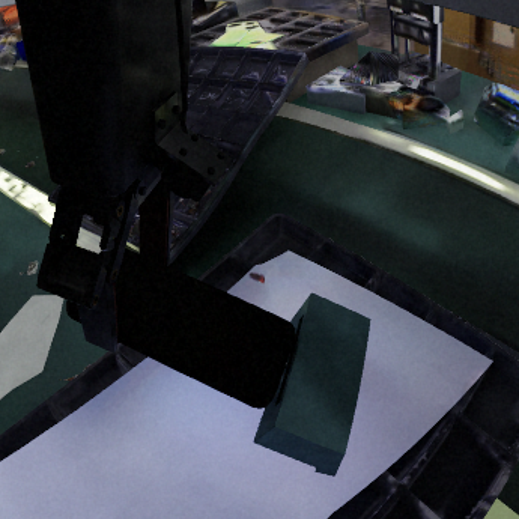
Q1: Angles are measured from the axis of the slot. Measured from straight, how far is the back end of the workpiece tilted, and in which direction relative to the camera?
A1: 4°, away from the camera
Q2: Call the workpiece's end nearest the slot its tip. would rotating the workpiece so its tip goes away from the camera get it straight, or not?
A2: yes
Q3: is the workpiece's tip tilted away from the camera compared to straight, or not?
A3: no
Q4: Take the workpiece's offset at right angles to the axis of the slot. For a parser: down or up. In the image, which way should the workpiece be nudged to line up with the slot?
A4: up
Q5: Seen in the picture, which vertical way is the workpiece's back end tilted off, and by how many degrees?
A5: Up, 2°
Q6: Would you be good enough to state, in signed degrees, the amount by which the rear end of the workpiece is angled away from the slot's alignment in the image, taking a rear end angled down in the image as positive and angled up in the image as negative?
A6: -2°
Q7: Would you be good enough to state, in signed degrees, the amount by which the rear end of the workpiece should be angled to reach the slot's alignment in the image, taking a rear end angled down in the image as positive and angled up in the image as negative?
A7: +2°
